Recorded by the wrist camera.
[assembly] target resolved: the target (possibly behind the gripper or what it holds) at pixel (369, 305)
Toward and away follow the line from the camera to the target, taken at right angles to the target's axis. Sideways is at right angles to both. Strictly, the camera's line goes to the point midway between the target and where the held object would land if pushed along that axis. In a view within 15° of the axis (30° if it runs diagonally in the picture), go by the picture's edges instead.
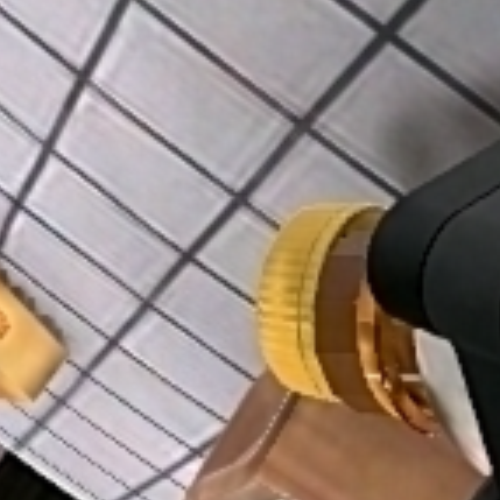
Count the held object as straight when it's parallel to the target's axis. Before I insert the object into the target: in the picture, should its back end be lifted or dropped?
Dropped

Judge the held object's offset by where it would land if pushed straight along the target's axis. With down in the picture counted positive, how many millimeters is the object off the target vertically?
3.0 mm

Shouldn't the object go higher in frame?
Yes

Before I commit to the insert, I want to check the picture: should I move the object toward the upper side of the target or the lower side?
Move it toward the upper side in the picture.

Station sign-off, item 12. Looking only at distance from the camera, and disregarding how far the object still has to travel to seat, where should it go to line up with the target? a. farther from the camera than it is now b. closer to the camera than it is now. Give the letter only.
a

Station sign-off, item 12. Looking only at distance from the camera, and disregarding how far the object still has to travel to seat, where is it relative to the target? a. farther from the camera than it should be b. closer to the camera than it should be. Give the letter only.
b

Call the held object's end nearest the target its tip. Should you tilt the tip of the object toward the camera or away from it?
toward

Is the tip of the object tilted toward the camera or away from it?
away
